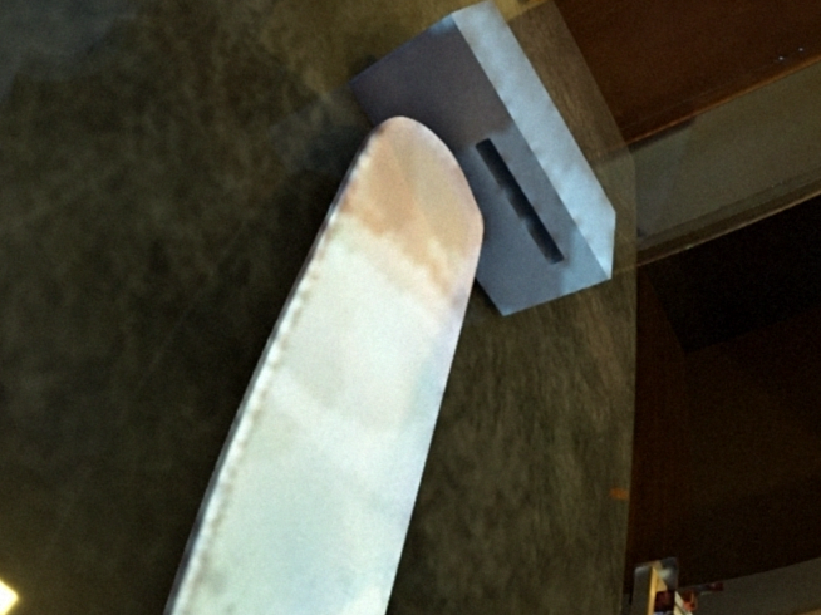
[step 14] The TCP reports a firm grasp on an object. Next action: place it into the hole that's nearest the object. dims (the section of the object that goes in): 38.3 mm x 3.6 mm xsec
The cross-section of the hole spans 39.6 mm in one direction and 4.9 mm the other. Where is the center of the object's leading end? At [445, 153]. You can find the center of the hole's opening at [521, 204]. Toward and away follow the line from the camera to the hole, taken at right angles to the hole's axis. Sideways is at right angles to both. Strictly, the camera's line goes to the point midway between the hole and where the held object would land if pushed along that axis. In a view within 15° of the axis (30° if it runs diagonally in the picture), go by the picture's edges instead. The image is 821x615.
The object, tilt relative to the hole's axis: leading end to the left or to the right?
left

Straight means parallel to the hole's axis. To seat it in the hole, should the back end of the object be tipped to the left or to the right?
left

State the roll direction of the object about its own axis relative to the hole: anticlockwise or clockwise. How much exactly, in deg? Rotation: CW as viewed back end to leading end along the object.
clockwise, 1 degree

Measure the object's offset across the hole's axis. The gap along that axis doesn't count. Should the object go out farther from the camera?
Yes

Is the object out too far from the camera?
No

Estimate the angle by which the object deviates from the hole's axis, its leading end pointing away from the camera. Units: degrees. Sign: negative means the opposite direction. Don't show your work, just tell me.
-2

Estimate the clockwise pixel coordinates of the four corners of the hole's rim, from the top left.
[473, 145], [489, 137], [565, 259], [549, 265]

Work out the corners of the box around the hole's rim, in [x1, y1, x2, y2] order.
[473, 137, 565, 265]

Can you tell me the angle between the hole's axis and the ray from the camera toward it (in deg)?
30 degrees

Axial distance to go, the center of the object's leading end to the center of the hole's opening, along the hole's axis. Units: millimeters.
2.2 mm

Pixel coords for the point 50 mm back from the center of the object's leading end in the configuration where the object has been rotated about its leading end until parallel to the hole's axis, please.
[353, 261]

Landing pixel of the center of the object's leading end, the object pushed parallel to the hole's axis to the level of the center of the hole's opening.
[448, 150]
